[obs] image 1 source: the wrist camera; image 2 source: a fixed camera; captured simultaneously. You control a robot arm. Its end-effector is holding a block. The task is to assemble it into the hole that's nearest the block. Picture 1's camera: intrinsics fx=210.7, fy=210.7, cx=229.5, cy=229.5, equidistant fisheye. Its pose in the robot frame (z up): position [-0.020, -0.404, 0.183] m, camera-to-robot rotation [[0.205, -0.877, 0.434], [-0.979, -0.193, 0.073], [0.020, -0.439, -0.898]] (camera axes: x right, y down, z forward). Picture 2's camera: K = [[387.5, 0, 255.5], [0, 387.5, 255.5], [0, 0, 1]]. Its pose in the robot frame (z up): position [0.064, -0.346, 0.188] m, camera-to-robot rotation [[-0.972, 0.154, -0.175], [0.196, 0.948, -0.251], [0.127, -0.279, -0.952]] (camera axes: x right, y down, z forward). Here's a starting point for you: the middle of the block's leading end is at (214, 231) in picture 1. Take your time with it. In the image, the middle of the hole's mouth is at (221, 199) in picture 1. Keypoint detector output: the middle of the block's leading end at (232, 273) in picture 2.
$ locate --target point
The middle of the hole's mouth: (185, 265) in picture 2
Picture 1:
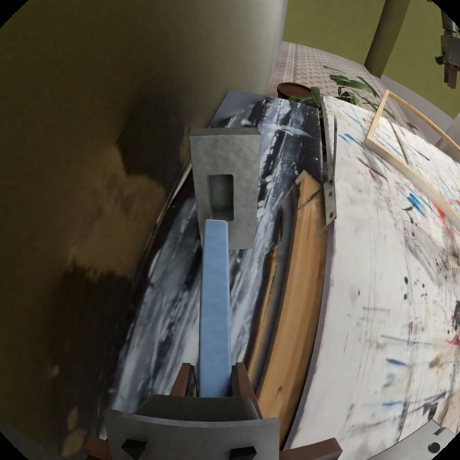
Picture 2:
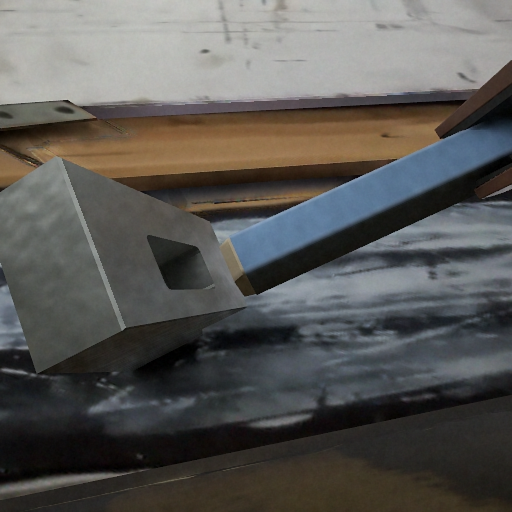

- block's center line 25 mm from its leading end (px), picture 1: (213, 259)
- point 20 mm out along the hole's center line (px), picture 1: (220, 214)
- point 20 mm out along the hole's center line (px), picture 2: (234, 239)
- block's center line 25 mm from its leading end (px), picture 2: (288, 247)
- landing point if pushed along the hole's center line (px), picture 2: (216, 281)
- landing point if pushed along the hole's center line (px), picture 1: (214, 225)
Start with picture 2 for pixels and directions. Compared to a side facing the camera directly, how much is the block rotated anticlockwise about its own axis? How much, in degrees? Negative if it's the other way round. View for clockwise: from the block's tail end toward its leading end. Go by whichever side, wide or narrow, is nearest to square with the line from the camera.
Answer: -18
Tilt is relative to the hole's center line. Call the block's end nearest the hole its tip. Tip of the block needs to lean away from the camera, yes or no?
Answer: Yes
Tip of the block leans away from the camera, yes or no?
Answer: No
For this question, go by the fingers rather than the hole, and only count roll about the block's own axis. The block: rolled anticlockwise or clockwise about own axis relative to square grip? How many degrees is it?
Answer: 6° clockwise
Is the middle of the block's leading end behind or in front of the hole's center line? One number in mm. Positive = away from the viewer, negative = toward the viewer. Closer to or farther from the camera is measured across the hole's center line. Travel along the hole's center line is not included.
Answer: 22
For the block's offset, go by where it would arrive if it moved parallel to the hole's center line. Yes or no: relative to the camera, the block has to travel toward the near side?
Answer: Yes
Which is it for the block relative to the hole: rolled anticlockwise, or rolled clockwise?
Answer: clockwise
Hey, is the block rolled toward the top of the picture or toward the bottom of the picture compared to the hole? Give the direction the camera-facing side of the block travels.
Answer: up
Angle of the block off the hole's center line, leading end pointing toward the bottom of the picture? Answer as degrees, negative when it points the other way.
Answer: -3
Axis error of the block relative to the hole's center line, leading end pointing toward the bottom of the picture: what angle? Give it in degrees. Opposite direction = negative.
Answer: -3
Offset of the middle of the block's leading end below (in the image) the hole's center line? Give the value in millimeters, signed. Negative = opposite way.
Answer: 11
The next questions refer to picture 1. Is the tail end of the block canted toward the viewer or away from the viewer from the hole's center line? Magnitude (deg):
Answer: 13° away
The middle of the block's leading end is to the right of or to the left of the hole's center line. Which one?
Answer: left
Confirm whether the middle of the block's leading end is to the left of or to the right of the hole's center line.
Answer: left
